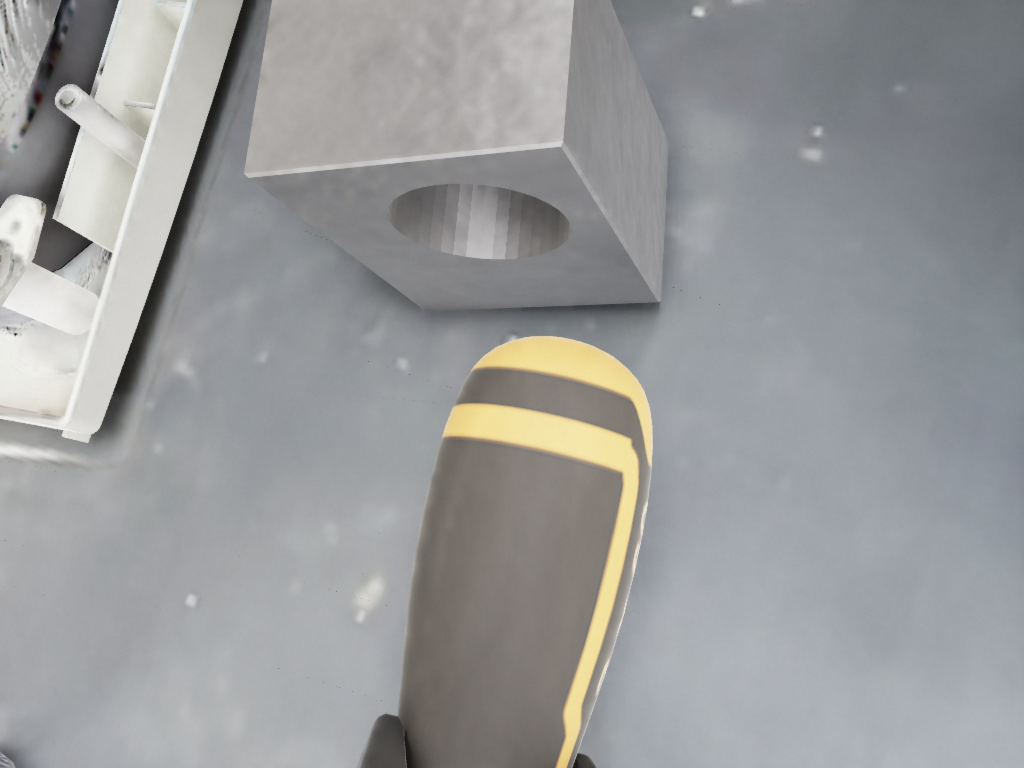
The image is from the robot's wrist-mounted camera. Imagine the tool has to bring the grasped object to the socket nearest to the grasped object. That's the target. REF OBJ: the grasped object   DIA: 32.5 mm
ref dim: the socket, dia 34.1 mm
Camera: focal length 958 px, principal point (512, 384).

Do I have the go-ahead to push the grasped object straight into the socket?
No. Tilt the grasped object's rear end 8.6° right and 2.4° to the near side, pivoting on its leading end. Shift the grasped object 17 mm left and 24 mm to the far side. Then slide it straight in.

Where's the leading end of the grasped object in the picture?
(570, 344)

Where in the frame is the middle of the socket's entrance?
(479, 224)

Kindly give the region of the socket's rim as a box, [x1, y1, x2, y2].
[387, 183, 570, 259]

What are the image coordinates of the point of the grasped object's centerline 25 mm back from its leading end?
(534, 502)

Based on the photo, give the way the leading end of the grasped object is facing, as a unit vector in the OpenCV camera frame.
[0.23, -0.95, 0.19]

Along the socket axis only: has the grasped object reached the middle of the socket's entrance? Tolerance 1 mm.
no

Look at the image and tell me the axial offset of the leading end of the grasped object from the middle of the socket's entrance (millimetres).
29

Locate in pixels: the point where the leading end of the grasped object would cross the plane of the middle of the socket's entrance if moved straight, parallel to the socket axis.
(582, 174)

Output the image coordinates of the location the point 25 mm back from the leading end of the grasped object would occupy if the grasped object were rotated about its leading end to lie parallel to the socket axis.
(559, 506)
